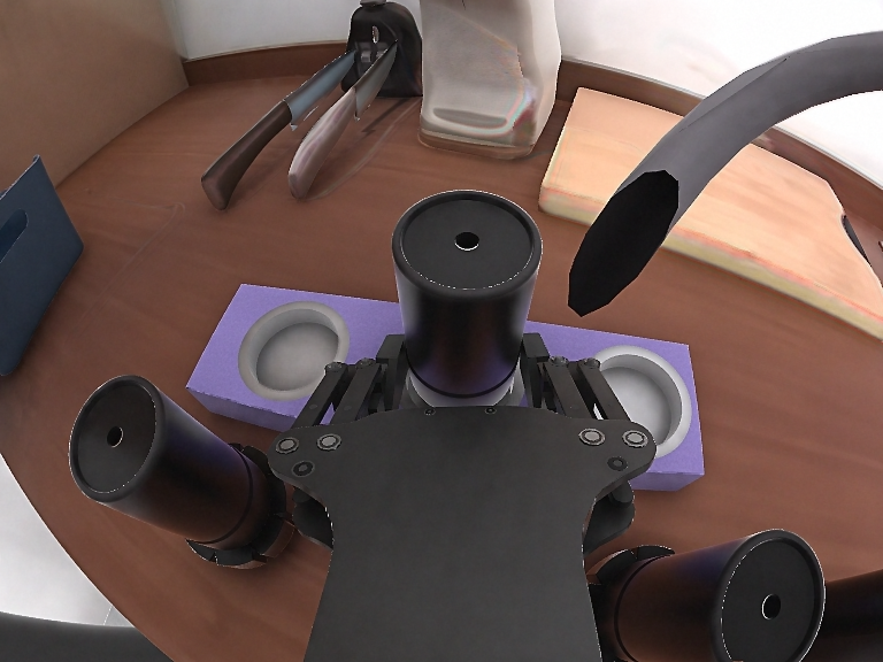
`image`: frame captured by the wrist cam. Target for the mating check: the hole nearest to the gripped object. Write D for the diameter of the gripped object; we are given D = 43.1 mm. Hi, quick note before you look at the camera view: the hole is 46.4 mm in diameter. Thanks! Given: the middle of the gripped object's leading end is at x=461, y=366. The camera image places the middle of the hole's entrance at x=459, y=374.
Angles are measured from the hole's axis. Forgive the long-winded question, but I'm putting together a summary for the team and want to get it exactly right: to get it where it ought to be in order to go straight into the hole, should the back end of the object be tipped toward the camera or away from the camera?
Away
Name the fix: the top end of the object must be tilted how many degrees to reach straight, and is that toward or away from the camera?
4 degrees away from the camera
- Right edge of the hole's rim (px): x=513, y=376
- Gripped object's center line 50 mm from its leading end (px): x=464, y=293
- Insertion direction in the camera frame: [0.02, 0.58, 0.81]
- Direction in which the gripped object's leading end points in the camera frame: [0.02, 0.52, 0.85]
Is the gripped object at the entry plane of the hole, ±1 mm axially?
No
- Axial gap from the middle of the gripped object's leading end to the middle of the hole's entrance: 7 mm
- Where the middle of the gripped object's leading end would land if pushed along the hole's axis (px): x=461, y=374
